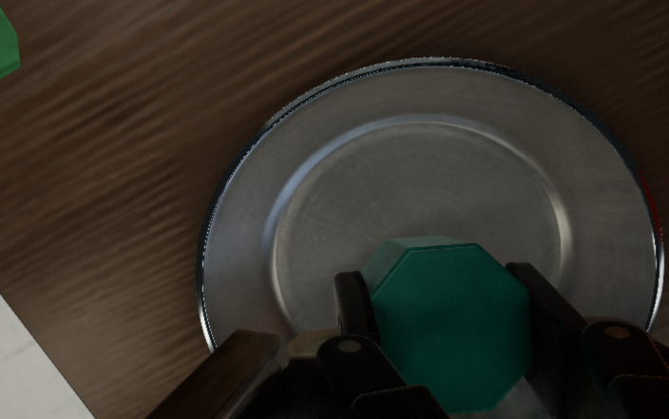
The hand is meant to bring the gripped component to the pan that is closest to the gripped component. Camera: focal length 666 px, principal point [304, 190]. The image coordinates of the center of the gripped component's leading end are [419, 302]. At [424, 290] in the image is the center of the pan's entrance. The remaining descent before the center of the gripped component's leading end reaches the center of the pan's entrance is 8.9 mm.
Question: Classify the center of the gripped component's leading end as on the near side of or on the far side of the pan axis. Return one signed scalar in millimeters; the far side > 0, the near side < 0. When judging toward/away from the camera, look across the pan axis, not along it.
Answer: -1

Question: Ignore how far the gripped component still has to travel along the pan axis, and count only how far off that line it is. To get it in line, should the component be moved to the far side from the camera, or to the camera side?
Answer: To the far side from the camera, 1 mm.

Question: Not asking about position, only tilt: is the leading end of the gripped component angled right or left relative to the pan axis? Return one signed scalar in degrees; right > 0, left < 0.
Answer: -8.1

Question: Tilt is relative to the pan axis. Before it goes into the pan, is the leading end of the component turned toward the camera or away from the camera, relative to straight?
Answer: away

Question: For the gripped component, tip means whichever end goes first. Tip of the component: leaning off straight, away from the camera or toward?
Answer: Away
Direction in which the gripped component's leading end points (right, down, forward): [-0.01, 0.02, 1.00]
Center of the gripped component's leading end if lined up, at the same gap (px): [428, 304]
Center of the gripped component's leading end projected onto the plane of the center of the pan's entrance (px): [416, 289]
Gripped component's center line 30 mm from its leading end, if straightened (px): [434, 360]
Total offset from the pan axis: 2 mm
